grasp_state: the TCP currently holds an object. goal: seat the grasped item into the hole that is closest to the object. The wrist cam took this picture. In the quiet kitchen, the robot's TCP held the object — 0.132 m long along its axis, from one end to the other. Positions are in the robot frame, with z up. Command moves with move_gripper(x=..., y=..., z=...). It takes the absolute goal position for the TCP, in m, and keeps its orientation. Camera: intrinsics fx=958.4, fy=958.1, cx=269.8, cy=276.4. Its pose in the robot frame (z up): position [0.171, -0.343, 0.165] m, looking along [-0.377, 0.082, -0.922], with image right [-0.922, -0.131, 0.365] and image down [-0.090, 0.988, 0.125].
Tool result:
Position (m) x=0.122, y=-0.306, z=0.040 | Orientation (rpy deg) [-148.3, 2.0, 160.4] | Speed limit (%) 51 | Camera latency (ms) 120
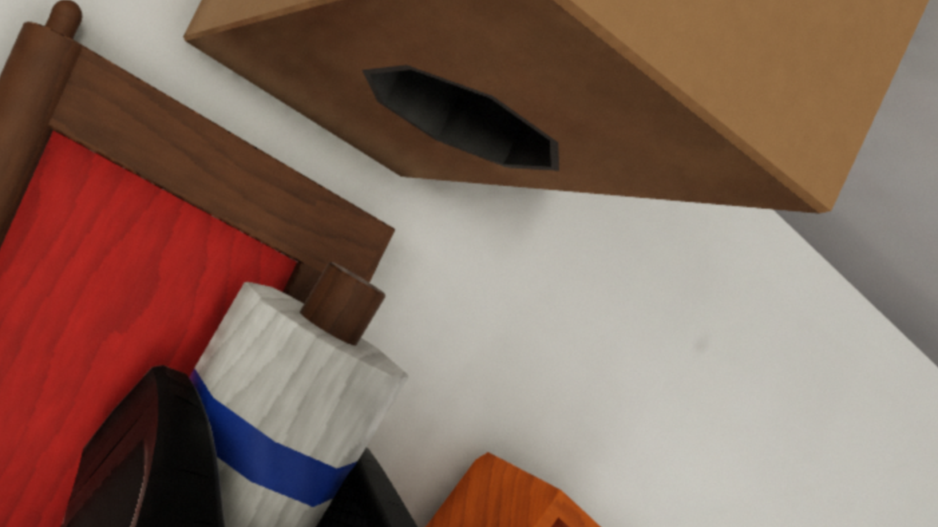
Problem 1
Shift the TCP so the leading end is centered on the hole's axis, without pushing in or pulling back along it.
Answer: move_gripper(x=0.118, y=-0.304, z=0.038)
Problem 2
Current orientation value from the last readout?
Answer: [-148.3, 2.0, 160.4]
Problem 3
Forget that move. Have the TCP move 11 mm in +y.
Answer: move_gripper(x=0.122, y=-0.295, z=0.040)
